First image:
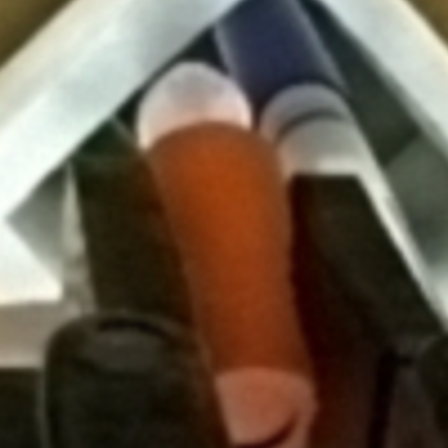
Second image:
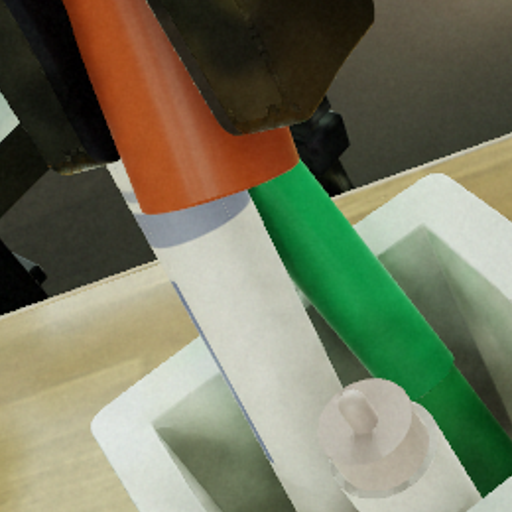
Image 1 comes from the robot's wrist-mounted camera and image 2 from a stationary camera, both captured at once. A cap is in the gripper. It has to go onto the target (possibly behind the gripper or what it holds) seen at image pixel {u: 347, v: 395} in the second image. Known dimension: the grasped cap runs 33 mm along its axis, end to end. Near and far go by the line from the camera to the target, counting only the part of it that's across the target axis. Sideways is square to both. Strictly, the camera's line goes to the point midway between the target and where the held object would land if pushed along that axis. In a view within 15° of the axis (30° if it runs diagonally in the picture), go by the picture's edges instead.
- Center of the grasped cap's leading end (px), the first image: (206, 182)
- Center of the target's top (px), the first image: (195, 130)
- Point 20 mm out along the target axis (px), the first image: (204, 162)
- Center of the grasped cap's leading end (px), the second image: (221, 187)
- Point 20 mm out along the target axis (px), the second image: (270, 272)
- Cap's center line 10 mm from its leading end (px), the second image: (182, 81)
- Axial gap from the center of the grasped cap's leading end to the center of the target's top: 31.6 mm
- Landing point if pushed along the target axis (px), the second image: (350, 396)
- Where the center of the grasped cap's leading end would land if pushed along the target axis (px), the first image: (191, 129)
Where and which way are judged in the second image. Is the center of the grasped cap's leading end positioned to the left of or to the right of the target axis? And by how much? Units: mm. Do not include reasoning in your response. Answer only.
0.3 mm right
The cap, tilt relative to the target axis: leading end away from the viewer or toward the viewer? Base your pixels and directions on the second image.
Toward
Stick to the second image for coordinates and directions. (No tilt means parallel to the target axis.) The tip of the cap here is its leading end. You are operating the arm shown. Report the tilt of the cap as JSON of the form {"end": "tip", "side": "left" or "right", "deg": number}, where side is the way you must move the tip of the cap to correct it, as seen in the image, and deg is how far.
{"end": "tip", "side": "right", "deg": 12}
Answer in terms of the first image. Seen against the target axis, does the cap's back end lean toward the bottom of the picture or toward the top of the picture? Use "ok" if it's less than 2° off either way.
Down
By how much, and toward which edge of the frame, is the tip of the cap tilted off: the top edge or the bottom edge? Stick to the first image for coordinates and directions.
28° toward the top edge
